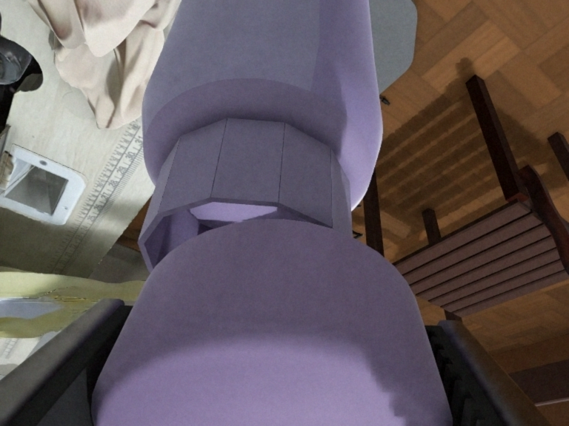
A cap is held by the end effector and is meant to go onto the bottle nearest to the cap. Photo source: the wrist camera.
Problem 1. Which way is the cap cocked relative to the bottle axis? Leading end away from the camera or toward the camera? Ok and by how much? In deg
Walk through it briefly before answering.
If it were straight, the cap would be seen about 67° from end-on
It's seen about 47° from end-on
Its rear end leans 67 - 47 = 20° toward the camera, so its leading end points away from the camera
Final answer: 20° away
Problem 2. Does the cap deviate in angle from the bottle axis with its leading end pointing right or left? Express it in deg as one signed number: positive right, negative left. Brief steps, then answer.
Leading end at (278, 331)
10 mm back along its center line: (274, 372)
If it were straight, that would be at (274, 381)
The difference has a component of 1.3 px left
At about 5.37 px/mm, that's 1.3 / 5.37 = 0.2 mm
Its rear end leans asin(0.2 / 10) = 1° that way, so its leading end points right
Final answer: 1
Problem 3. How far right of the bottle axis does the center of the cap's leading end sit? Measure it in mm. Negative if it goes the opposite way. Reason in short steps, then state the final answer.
Leading end at (278, 331), bottle at (246, 265)
Gap along the axis ≈ 17.0 mm
Pushed straight on, it lands at (282, 259)
Its miss has a component of 35.7 px right
Scale that way ≈ 4.33 px/mm
Offset = 35.7 / 4.33 = 8.2 mm
Final answer: 8.2
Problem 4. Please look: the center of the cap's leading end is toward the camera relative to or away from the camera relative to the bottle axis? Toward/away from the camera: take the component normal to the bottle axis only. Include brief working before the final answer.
Leading end at (278, 331), bottle at (246, 265)
Gap along the axis ≈ 17.0 mm
Pushed straight on, it lands at (282, 259)
Its miss has a component of 8.9 px toward the camera
Scale that way ≈ 2.26 px/mm
Offset = 8.9 / 2.26 = 3.9 mm
Final answer: toward
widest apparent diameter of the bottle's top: 213 px
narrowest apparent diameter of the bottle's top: 110 px
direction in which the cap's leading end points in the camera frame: [0.05, -0.52, 0.85]
